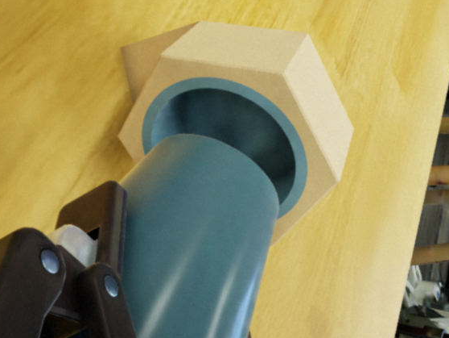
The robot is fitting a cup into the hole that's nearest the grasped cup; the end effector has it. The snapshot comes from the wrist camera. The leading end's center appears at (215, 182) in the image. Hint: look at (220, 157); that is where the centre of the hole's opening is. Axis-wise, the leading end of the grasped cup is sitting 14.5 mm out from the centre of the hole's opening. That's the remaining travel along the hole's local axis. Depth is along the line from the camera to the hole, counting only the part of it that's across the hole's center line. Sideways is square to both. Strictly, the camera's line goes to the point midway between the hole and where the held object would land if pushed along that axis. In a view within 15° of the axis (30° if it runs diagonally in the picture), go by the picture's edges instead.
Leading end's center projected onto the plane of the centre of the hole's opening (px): (227, 162)
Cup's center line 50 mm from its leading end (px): (152, 292)
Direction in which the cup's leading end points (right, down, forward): [0.41, -0.67, 0.62]
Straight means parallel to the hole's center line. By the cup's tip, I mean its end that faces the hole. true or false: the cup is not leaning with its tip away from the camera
true
